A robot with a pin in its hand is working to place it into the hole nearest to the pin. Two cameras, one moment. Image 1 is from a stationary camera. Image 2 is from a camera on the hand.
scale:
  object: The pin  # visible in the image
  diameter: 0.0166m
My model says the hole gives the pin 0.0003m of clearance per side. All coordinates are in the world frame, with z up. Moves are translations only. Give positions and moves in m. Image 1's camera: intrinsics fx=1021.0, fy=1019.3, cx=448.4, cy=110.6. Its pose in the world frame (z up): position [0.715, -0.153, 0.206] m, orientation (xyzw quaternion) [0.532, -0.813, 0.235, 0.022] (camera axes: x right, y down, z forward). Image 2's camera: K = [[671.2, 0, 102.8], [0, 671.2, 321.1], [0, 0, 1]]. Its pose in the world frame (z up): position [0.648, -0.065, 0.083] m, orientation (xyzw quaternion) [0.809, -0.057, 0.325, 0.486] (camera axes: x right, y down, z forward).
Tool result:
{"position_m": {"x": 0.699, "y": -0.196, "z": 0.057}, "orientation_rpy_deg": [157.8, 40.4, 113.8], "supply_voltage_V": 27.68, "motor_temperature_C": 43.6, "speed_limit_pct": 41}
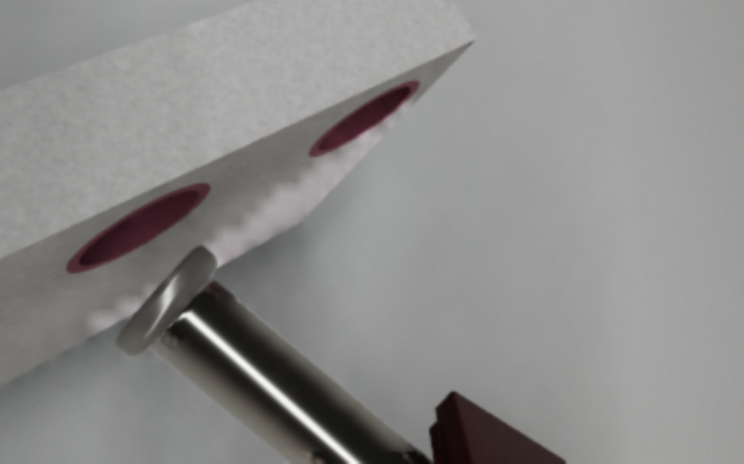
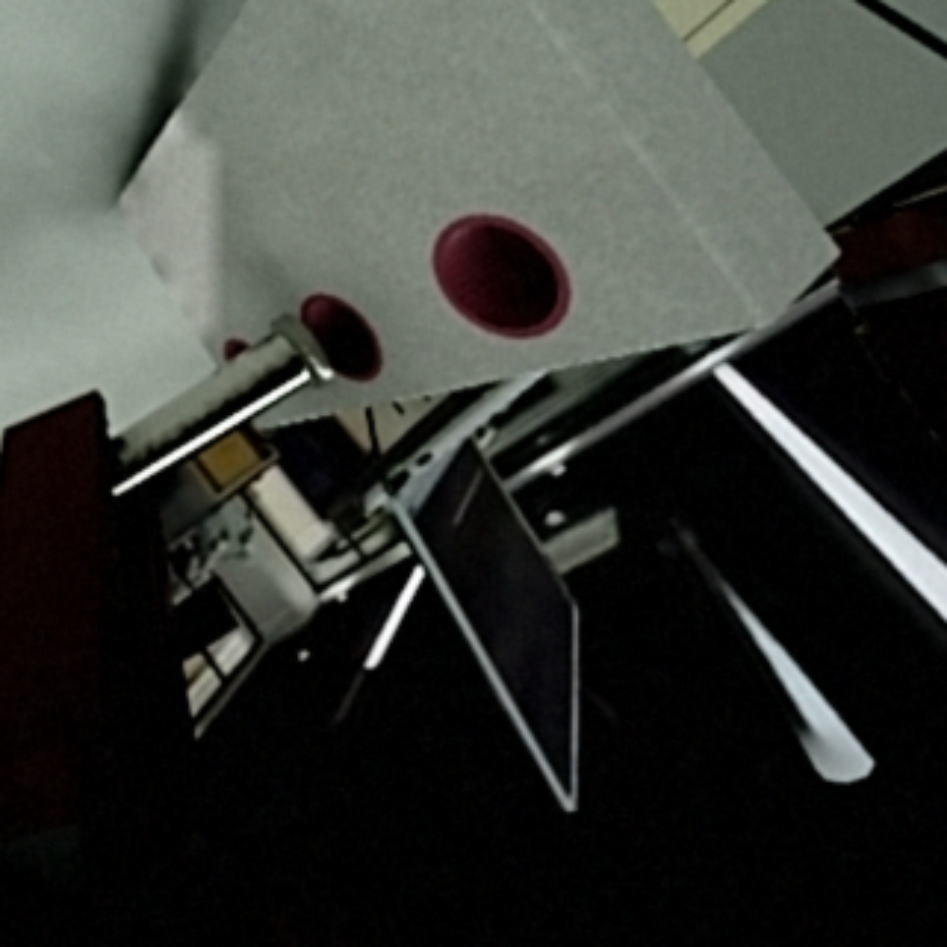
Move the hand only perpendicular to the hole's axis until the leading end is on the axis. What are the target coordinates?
{"x": 0.699, "y": -0.198, "z": 0.059}
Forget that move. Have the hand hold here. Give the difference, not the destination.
{"x": 0.000, "y": 0.000, "z": 0.000}
